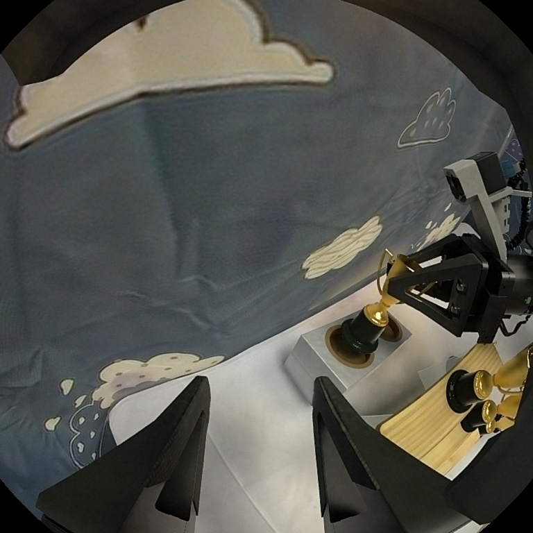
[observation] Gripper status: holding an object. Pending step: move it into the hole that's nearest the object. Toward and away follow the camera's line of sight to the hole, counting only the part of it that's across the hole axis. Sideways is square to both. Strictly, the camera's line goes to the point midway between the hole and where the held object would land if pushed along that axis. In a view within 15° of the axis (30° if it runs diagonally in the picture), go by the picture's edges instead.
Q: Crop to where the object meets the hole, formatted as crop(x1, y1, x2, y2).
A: crop(270, 250, 460, 440)
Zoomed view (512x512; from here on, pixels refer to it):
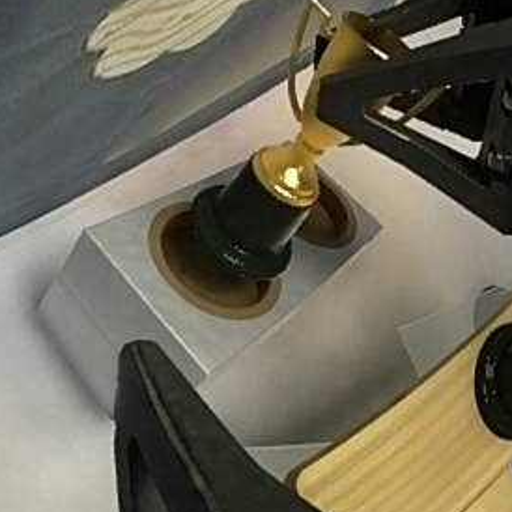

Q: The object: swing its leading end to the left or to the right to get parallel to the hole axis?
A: Right

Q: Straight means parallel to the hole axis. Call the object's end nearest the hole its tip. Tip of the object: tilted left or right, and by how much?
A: Left by 2°

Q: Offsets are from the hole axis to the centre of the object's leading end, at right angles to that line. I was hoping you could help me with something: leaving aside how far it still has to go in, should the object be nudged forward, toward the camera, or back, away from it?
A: forward

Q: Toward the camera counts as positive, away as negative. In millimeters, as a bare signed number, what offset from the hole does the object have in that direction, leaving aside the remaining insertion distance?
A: -3.8
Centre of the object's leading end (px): (241, 231)
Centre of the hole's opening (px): (217, 257)
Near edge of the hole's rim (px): (190, 291)
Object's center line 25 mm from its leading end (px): (275, 189)
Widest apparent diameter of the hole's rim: 123 px
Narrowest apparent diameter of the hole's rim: 82 px
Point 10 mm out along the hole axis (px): (229, 241)
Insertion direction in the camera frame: [-0.26, 0.82, 0.52]
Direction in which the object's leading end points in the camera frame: [-0.29, 0.80, 0.53]
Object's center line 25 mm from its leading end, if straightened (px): (273, 187)
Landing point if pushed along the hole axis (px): (224, 254)
